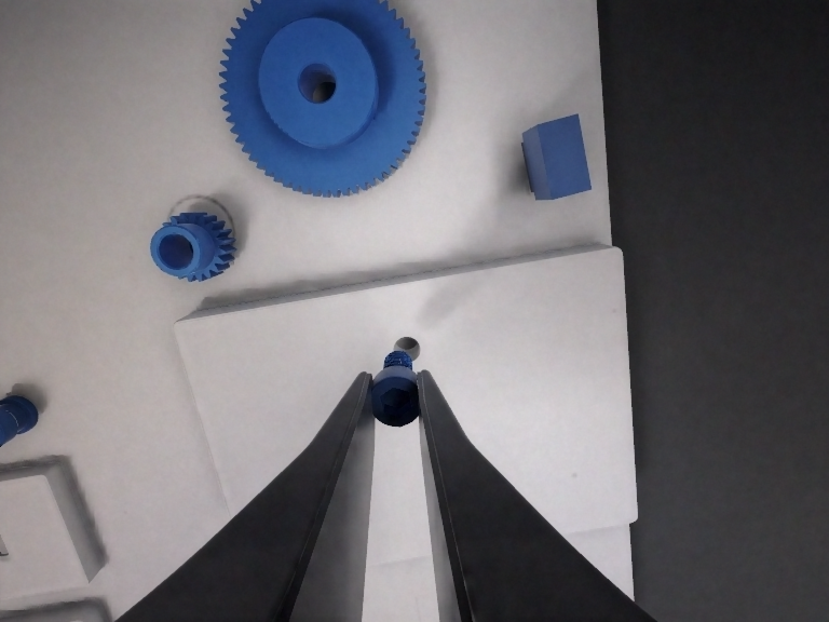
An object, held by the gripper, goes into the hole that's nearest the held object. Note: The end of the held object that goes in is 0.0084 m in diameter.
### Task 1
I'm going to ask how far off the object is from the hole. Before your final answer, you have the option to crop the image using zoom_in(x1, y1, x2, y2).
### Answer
zoom_in(310, 310, 440, 440)
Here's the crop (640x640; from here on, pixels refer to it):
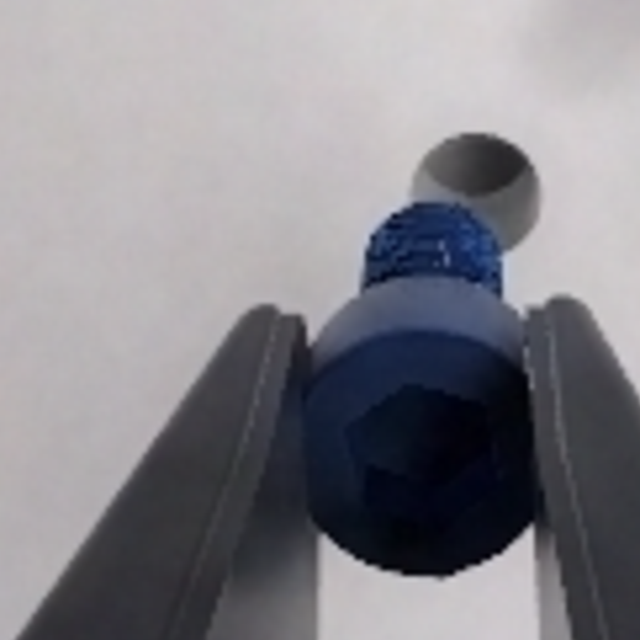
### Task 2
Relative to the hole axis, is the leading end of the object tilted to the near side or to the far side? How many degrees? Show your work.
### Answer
If it were straight, the object would be seen about 20° from end-on
It's seen about 19° from end-on
Its rear end leans 20 - 19 = 1° to the near side, so its leading end points to the far side
Final answer: far side, 1 deg
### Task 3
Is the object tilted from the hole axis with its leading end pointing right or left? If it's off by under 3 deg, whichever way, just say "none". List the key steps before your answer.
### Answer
Leading end at (432, 263)
20 mm back along its center line: (424, 392)
If it were straight, that would be at (428, 399)
The difference has a component of 3.9 px left
At about 19.41 px/mm, that's 3.9 / 19.41 = 0.2 mm
Its rear end leans asin(0.2 / 20) = 1° that way, so its leading end points right
Final answer: none
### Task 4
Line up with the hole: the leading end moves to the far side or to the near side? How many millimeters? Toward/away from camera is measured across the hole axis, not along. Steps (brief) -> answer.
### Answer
Leading end at (432, 263), hole at (475, 197)
Gap along the axis ≈ 19.3 mm
Pushed straight in, it lands at (435, 166)
Its miss has a component of 31.0 px to the near side
Scale that way ≈ 13.96 px/mm
Offset = 31.0 / 13.96 = 2.2 mm
Final answer: far side, 2.2 mm
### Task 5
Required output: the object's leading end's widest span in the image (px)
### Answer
140 px
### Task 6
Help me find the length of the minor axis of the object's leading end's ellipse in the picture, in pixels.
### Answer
130 px
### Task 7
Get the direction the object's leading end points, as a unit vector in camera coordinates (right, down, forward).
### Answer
[-0.01, -0.22, 0.98]
